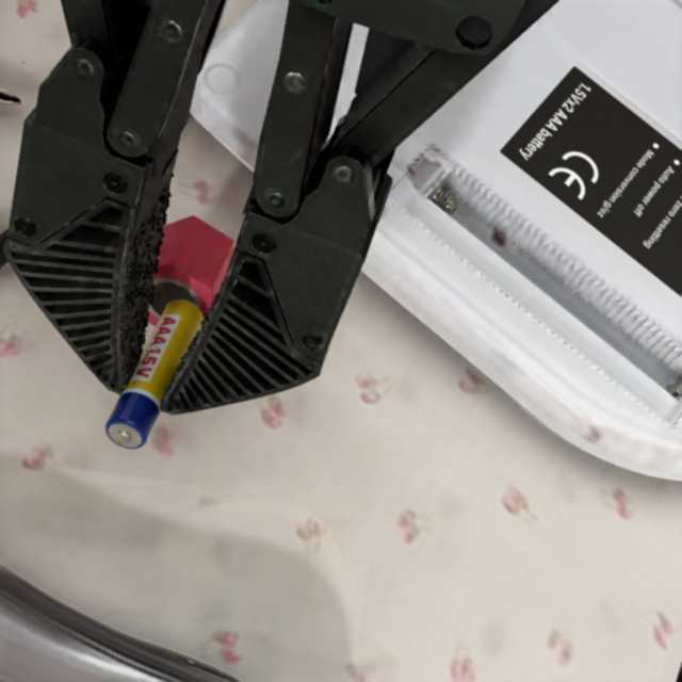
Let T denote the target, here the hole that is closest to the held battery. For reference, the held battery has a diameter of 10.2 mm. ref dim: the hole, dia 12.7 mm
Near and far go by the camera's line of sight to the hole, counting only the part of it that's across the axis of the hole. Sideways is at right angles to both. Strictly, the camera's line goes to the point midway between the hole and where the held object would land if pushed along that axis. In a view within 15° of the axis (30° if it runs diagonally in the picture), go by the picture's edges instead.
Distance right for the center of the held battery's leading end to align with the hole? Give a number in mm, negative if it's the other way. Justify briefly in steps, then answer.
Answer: Leading end at (185, 312), hole at (171, 301)
Gap along the axis ≈ 2.4 mm
Pushed straight in, it lands at (188, 307)
Its miss has a component of 16.8 px right
Scale that way ≈ 3.88 px/mm
Offset = 16.8 / 3.88 = 4.3 mm
Answer: -4.3
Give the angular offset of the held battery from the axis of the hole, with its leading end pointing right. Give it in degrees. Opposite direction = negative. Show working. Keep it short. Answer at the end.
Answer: Leading end at (185, 312)
30 mm back along its center line: (145, 394)
If it were straight, that would be at (148, 391)
The difference has a component of 1.5 px left
At about 4.22 px/mm, that's 1.5 / 4.22 = 0.4 mm
Its tail end leans asin(0.4 / 30) = 1° that way, so its leading end points right
Answer: +1
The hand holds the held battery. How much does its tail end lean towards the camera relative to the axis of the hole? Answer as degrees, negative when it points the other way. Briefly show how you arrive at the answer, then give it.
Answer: If it were straight, the held battery would be seen about 43° from end-on
It's seen about 47° from end-on
Its tail end leans 47 - 43 = 4° away from the camera, so its leading end points towards the camera
Answer: -4
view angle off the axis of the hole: 43°
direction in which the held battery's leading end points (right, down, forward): [0.22, -0.67, 0.71]
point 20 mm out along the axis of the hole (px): (147, 351)
